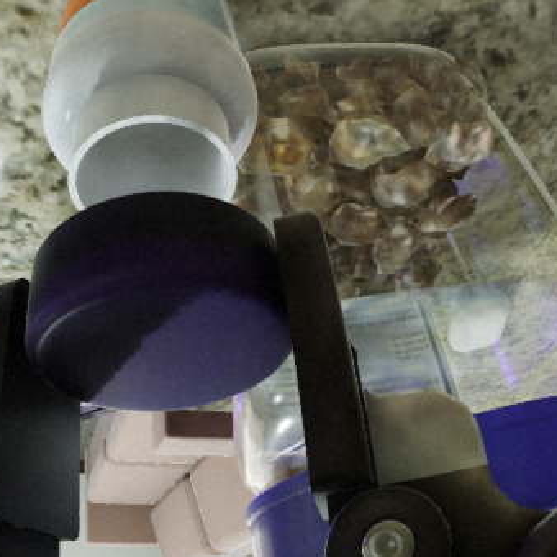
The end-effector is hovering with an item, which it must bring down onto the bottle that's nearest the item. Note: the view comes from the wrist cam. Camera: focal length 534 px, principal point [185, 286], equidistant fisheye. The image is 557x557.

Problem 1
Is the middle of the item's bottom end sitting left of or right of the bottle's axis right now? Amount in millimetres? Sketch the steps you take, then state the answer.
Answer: Leading end at [157, 279], bottle at [152, 184]
Gap along the axis ≈ 27.8 mm
Pushed straight on, it lands at [152, 166]
Its miss has a component of 0.9 px right
Scale that way ≈ 5.07 px/mm
Offset = 0.9 / 5.07 = 0.2 mm
So: right, 0.2 mm
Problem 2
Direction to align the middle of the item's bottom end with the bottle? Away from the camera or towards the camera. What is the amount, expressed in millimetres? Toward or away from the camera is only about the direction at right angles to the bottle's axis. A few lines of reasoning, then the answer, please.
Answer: Leading end at [157, 279], bottle at [152, 184]
Gap along the axis ≈ 27.8 mm
Pushed straight on, it lands at [152, 166]
Its miss has a component of 18.5 px towards the camera
Scale that way ≈ 3.76 px/mm
Offset = 18.5 / 3.76 = 4.9 mm
So: away, 4.9 mm
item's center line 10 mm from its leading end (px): [161, 333]
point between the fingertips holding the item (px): [159, 278]
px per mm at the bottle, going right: 5.0
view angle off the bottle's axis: 43°
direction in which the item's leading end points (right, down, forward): [-0.09, -0.81, 0.59]
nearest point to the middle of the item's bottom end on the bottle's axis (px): [157, 297]
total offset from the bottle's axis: 4.9 mm
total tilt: 2°
